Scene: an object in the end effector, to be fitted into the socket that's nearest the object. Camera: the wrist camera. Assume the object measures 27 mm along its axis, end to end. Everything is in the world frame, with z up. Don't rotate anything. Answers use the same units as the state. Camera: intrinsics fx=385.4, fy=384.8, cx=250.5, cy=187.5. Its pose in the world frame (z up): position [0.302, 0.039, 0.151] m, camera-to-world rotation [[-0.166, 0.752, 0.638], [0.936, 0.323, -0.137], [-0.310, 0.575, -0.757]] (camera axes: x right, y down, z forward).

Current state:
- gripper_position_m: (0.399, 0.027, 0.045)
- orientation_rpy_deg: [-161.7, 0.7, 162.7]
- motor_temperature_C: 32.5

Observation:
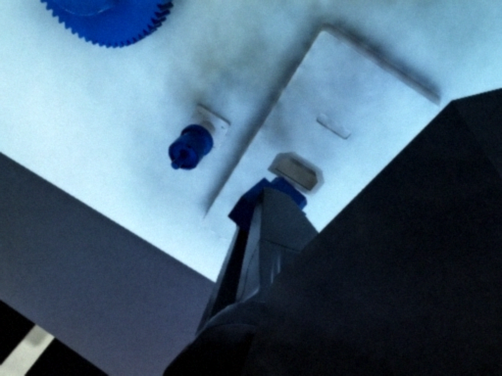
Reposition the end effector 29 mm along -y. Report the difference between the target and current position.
(0.000, -0.029, 0.000)

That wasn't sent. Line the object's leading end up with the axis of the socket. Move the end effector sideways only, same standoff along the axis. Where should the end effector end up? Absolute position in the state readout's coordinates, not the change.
(0.399, 0.027, 0.045)

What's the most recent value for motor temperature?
32.5 C
